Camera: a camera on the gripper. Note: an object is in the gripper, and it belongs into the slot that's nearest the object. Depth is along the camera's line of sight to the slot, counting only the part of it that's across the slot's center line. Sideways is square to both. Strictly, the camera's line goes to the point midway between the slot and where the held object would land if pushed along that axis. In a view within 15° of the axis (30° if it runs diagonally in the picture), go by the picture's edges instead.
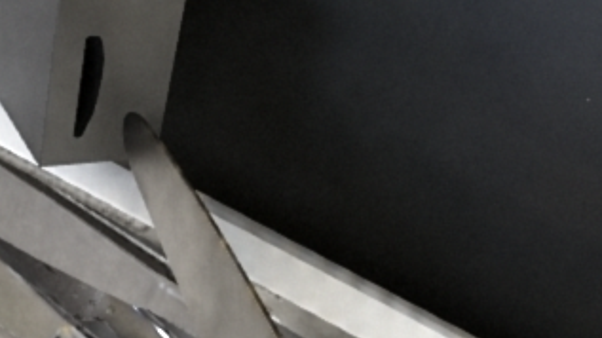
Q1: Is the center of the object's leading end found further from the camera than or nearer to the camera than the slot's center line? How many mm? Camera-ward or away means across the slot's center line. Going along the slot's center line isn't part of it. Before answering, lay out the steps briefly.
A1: Leading end at (125, 121), slot at (89, 88)
Gap along the axis ≈ 2.4 mm
Pushed straight in, it lands at (120, 114)
Its miss has a component of 38.7 px further from the camera
Scale that way ≈ 4.95 px/mm
Offset = 38.7 / 4.95 = 7.8 mm
Final answer: further, 7.8 mm

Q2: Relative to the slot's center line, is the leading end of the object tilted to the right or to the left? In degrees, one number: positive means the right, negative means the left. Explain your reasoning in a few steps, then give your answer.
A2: Leading end at (125, 121)
30 mm back along its center line: (187, 234)
If it were straight, that would be at (203, 227)
The difference has a component of 17.0 px to the left
At about 6.83 px/mm, that's 17.0 / 6.83 = 2.5 mm
Its tail end leans asin(2.5 / 30) = 5° that way, so its leading end points to the right
Final answer: 5
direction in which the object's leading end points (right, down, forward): [-0.37, -0.65, 0.66]
